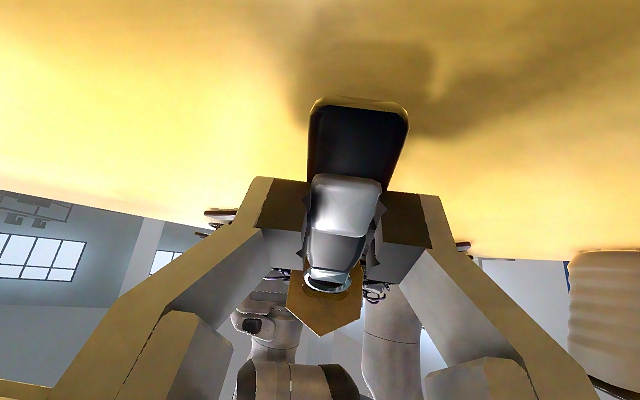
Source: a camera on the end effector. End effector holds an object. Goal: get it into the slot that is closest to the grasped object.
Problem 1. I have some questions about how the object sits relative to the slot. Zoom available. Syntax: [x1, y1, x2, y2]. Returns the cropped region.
[160, 130, 430, 400]
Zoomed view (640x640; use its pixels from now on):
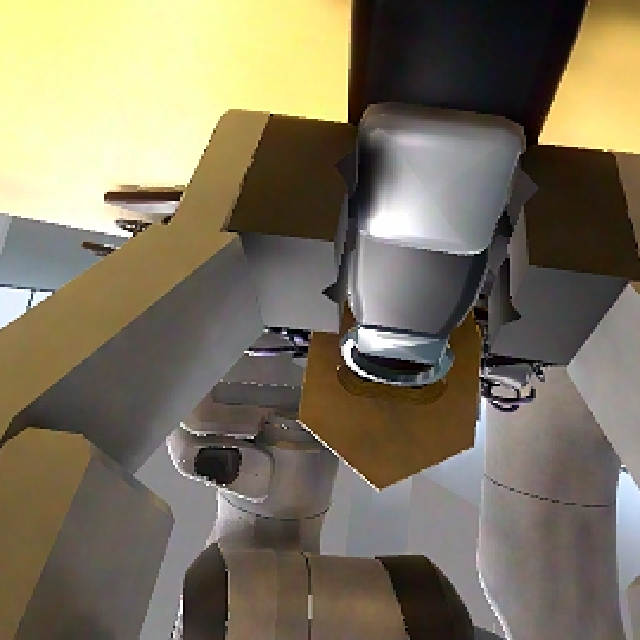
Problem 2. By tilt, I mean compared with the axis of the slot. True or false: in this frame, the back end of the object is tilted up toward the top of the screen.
True
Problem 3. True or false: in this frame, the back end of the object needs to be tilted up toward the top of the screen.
False
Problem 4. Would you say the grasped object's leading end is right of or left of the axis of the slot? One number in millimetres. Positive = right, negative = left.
0
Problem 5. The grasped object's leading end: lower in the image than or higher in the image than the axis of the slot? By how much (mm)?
0 mm
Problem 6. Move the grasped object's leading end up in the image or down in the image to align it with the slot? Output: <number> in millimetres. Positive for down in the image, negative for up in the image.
0
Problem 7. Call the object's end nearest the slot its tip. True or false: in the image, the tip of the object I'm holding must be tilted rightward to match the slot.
True
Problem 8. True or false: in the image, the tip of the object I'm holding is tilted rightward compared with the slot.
False
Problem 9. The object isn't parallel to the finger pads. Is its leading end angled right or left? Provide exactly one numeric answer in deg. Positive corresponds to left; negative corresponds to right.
1
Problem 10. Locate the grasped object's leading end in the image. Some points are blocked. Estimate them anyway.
[391, 379]
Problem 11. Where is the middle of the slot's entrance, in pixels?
[391, 379]
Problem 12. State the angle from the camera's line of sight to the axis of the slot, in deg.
5
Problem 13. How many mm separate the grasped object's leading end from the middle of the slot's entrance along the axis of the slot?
Can't tell exactly when looking along the axis: roughly 0 to 10 mm. A side view would settle it.
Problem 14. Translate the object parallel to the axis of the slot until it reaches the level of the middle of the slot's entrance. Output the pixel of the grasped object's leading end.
[391, 378]
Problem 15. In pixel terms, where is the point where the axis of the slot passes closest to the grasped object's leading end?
[391, 380]
